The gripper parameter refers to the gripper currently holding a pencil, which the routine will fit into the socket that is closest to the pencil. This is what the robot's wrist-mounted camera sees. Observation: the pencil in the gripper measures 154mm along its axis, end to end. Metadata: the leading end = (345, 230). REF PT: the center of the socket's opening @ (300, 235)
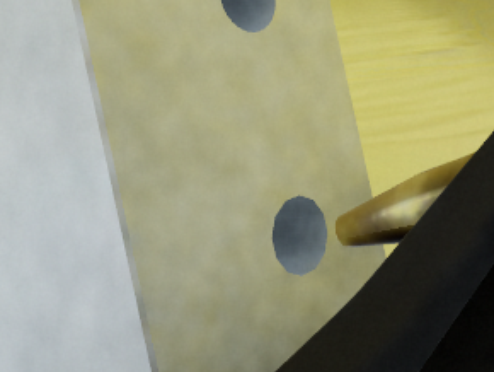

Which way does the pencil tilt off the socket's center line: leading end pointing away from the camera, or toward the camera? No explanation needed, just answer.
toward
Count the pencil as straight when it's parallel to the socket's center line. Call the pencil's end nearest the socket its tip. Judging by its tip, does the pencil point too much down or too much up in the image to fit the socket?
down
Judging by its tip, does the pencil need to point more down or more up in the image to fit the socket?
up
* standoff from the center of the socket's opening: 12.7 mm
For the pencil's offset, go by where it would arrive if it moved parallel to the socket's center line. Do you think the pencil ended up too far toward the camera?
Yes
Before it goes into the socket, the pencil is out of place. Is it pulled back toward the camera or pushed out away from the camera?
Pulled back
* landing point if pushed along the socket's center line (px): (283, 237)
